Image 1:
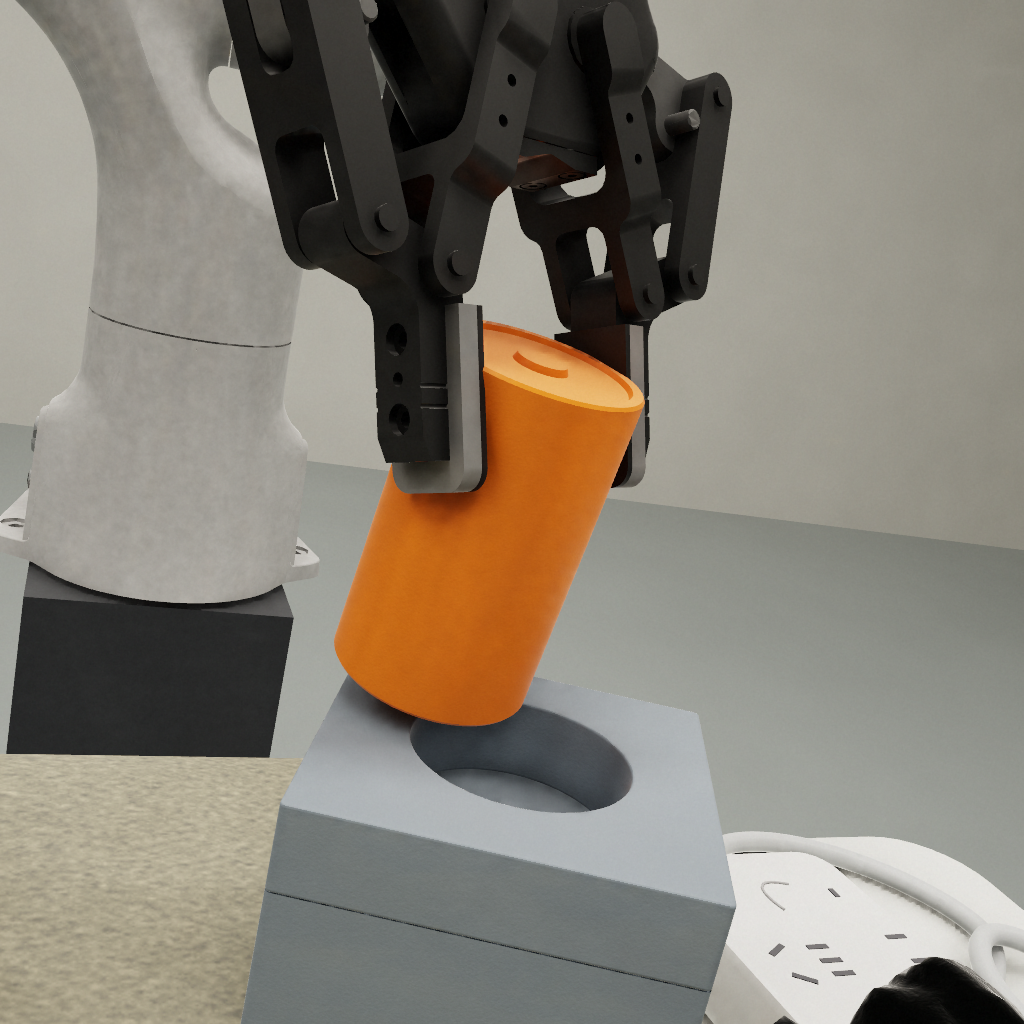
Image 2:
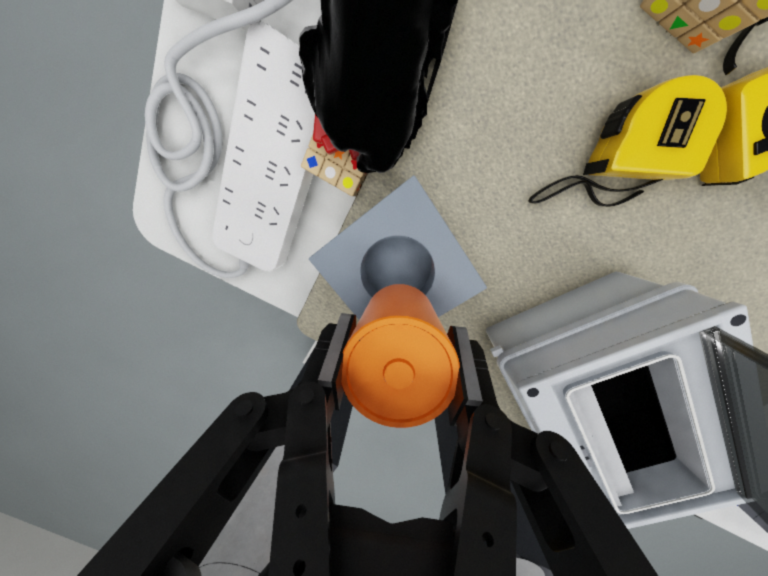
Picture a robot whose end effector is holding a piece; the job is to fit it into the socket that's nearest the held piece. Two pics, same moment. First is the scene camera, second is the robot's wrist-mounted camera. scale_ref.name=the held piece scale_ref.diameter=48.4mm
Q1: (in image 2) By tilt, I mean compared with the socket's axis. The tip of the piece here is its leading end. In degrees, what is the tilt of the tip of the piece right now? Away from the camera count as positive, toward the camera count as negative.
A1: +9.9°

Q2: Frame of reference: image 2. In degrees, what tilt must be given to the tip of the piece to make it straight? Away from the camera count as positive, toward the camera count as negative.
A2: -9.9°

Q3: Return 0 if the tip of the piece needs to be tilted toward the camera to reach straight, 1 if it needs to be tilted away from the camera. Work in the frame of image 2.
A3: 0

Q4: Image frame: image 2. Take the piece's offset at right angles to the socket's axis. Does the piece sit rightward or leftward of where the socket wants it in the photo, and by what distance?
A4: Rightward, 3.2 mm

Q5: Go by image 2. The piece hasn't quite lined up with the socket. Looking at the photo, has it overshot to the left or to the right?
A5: It has overshot to the right.

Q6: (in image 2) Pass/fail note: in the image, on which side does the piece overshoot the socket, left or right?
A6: Right

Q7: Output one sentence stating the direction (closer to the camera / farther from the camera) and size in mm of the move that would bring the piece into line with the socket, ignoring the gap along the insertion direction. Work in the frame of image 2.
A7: Move it 30.1 mm closer to the camera.

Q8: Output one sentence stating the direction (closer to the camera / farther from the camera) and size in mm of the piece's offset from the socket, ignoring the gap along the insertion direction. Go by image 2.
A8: The piece is 30.1 mm farther from the camera.

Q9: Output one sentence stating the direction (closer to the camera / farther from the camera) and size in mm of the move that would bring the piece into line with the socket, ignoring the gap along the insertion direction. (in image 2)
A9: Move it 30.1 mm closer to the camera.
